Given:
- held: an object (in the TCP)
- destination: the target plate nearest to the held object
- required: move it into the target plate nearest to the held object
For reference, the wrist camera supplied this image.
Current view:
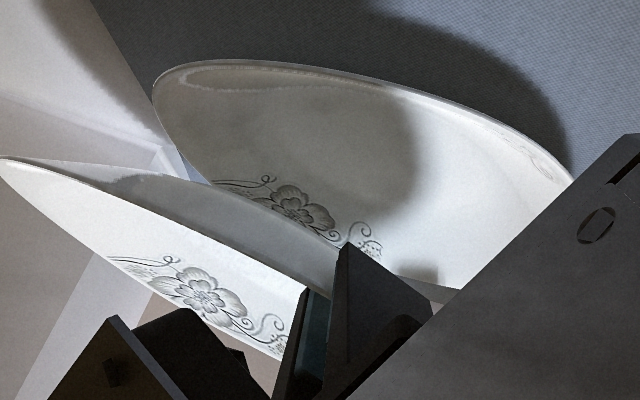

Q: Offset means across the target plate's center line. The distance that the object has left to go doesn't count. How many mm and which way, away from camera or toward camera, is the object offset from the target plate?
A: 11 mm toward the camera.

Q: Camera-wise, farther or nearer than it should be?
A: Nearer

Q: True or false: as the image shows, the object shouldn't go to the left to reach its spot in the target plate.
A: True

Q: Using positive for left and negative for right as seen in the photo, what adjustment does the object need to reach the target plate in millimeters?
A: -30 mm

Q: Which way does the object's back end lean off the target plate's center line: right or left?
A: left

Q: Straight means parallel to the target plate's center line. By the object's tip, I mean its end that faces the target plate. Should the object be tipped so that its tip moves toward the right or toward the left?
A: Its tip should move toward the left.

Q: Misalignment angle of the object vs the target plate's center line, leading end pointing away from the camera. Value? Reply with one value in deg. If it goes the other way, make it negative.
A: 0.8

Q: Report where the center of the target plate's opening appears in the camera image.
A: (361, 203)

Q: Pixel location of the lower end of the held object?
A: (273, 253)

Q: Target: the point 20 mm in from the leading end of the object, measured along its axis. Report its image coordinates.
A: (252, 292)

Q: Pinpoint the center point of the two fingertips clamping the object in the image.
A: (364, 299)

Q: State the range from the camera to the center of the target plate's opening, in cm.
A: 28.7 cm

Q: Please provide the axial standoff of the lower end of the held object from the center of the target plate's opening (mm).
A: 43

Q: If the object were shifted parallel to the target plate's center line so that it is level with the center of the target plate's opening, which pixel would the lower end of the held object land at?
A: (307, 172)

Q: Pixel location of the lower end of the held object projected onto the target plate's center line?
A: (331, 282)
